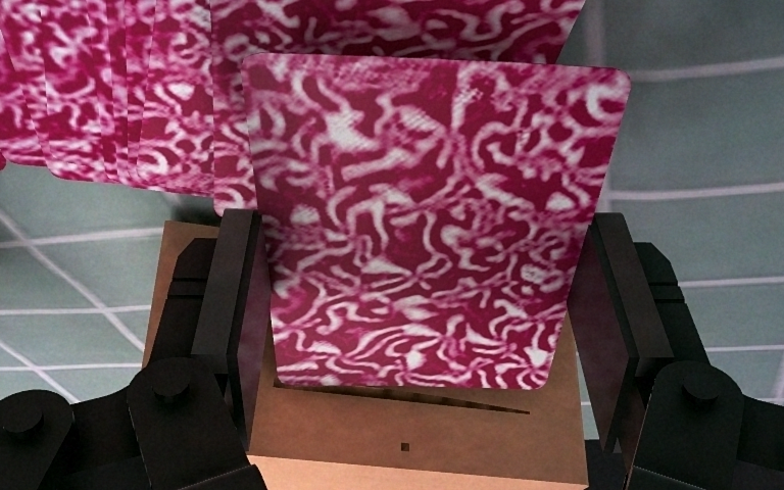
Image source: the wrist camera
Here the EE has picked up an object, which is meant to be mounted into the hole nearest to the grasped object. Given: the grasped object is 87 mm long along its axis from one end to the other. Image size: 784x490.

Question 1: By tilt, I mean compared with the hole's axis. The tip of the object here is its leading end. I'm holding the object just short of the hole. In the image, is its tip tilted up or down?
Down
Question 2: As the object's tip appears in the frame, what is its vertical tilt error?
Tip tilted down
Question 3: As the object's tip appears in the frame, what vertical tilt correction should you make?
Tip tilted up
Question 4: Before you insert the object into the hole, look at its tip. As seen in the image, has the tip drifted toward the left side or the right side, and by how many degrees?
The right side, 13 degrees
